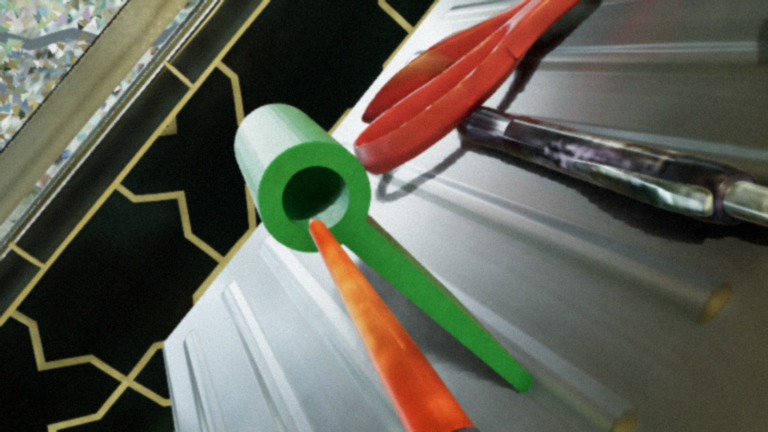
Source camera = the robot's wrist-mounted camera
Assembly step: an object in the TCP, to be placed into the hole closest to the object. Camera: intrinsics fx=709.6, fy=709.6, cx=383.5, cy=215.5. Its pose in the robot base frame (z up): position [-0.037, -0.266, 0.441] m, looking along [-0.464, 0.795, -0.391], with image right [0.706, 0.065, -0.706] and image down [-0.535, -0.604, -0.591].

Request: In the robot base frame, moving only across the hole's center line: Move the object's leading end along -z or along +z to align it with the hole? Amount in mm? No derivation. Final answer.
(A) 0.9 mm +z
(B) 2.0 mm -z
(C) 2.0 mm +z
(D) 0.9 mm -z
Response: A
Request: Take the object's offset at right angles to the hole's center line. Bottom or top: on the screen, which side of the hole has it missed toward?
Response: bottom
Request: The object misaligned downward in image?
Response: Yes
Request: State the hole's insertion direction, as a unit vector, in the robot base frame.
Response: [-0.47, 0.88, 0.00]
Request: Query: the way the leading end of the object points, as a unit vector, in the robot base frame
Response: [-0.31, 0.87, 0.39]
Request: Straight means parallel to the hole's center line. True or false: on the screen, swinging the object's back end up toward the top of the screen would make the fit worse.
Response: False
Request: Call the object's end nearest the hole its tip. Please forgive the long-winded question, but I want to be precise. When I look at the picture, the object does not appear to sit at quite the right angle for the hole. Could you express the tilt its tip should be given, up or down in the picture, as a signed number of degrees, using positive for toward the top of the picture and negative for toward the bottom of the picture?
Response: -21.3°
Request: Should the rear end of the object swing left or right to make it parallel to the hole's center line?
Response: Left
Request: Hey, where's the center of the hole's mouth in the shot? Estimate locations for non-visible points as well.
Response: [316, 199]
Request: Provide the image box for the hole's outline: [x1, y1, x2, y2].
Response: [282, 166, 349, 231]
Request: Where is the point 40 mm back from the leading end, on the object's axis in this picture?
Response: [418, 392]
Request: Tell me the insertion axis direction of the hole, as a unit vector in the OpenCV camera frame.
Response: [-0.28, -0.28, 0.92]
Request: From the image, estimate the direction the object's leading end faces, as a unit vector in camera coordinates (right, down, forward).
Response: [-0.44, -0.59, 0.68]
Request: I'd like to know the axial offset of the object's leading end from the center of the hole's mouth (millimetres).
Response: 1.4 mm
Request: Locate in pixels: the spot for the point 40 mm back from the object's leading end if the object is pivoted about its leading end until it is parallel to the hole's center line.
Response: [369, 310]
